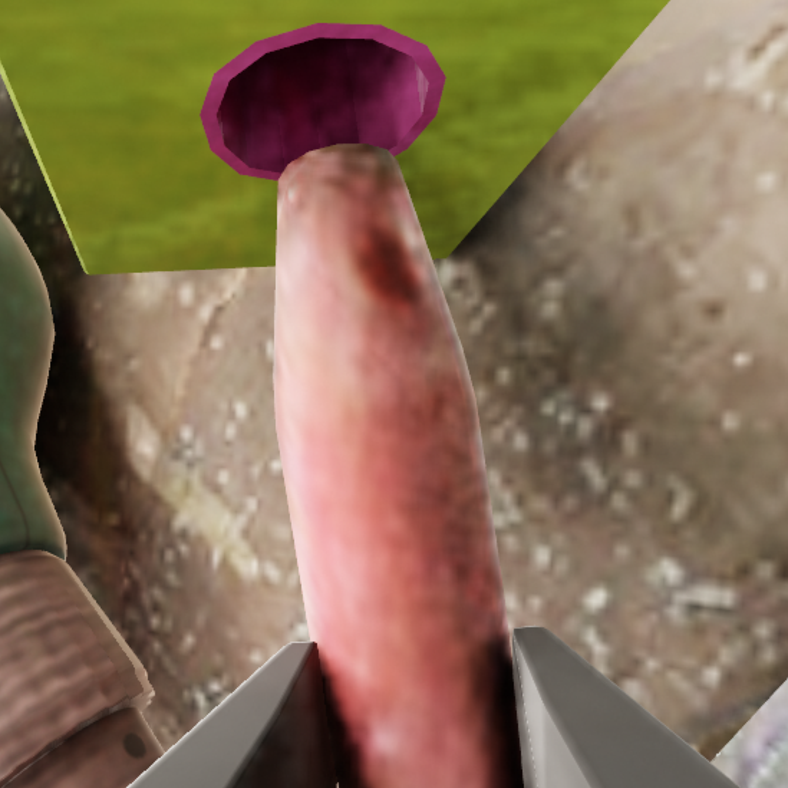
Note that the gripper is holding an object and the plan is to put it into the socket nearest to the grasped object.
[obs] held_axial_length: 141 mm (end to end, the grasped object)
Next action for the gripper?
Move the object 1 mm to the left and 2 mm toward the viewer. Then guide it straight in.

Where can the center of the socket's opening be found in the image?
(321, 117)

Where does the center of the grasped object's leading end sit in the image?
(336, 179)

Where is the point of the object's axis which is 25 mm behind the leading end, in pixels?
(371, 421)

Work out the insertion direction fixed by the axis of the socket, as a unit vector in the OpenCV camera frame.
[-0.13, -0.99, 0.06]

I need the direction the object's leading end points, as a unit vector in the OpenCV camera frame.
[-0.14, -0.99, 0.04]

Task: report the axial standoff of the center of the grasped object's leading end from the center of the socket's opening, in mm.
5

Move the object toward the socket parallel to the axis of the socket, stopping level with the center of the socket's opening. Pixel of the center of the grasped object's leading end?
(330, 129)
